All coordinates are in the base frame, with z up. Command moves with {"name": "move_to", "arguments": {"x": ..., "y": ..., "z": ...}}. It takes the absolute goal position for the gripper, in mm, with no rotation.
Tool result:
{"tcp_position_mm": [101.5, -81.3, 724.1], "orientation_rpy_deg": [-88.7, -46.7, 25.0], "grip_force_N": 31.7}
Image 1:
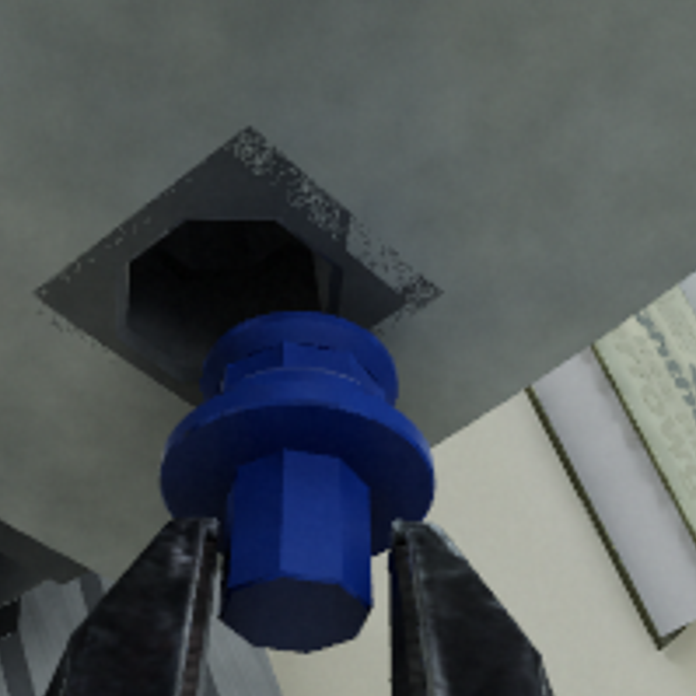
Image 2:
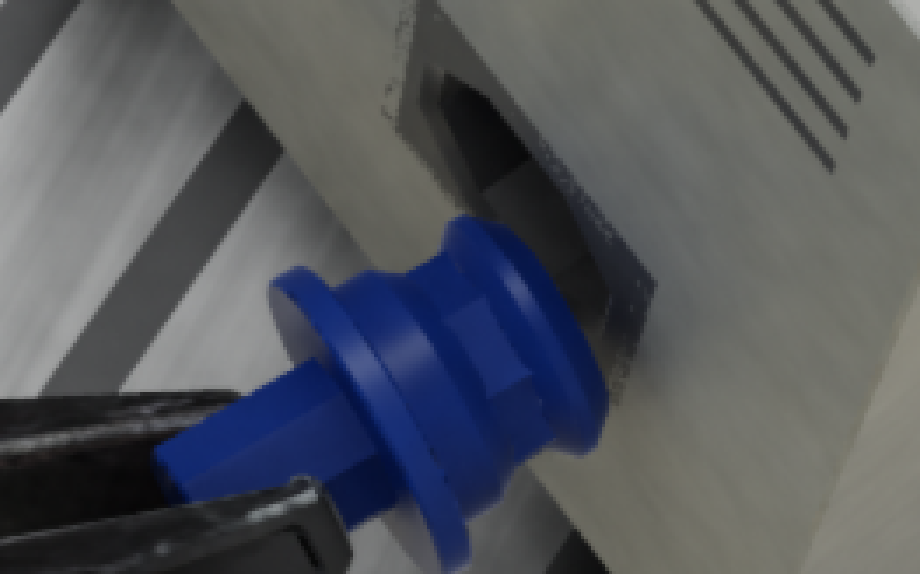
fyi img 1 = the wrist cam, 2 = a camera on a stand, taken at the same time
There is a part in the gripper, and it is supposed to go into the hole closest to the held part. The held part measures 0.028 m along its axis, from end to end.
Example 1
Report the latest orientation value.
[-88.7, -46.7, 25.0]
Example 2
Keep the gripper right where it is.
{"name": "move_to", "arguments": {"x": 101.5, "y": -81.3, "z": 724.1}}
